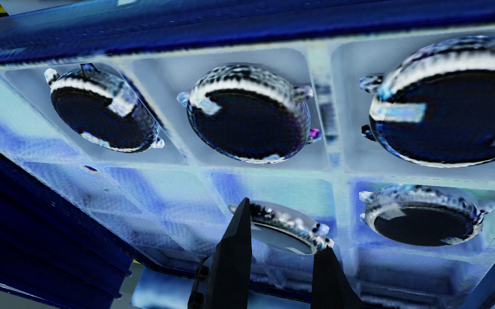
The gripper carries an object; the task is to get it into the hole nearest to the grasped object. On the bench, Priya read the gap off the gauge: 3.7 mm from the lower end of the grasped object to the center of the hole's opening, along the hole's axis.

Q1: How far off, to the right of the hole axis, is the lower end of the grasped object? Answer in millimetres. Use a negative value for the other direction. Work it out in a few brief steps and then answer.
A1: Leading end at x=282, y=216, hole at x=277, y=208
Gap along the axis ≈ 3.7 mm
Pushed straight in, it lands at x=284, y=209
Its miss has a component of 7.0 px to the right
Scale that way ≈ 2.0 px/mm
Offset = 7.0 / 2.0 = 3.5 mm
=> 3.5
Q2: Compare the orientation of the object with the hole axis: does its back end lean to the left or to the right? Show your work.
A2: Leading end at x=282, y=216
10 mm back along its center line: x=276, y=235
If it were straight, that would be at x=278, y=235
The difference has a component of 2.0 px to the left
At about 2.09 px/mm, that's 2.0 / 2.09 = 1.0 mm
Its back end leans asin(1.0 / 10) = 6° that way, so its leading end points to the right
=> Left
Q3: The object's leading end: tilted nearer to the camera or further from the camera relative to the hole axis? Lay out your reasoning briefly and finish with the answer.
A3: If it were straight, the object would be seen about 66° from end-on
It's seen about 74° from end-on
Its back end leans 74 - 66 = 8° further from the camera, so its leading end points nearer to the camera
=> Nearer
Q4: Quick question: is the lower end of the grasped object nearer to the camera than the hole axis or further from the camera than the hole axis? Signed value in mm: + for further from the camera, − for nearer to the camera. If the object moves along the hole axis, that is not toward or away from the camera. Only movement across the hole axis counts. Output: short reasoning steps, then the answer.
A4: Leading end at x=282, y=216, hole at x=277, y=208
Gap along the axis ≈ 3.7 mm
Pushed straight in, it lands at x=284, y=209
Its miss has a component of 0.8 px nearer to the camera
Scale that way ≈ 0.86 px/mm
Offset = 0.8 / 0.86 = 0.9 mm
=> -0.9
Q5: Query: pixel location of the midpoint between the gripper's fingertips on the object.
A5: x=282, y=220
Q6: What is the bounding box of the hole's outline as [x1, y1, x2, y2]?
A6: [204, 171, 339, 240]
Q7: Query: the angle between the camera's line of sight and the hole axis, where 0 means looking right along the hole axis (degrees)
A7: 65
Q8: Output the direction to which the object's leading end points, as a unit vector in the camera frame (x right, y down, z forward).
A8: [0.34, -0.85, 0.41]
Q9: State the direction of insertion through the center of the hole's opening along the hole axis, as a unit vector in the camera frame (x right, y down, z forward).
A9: [0.25, -0.80, 0.55]
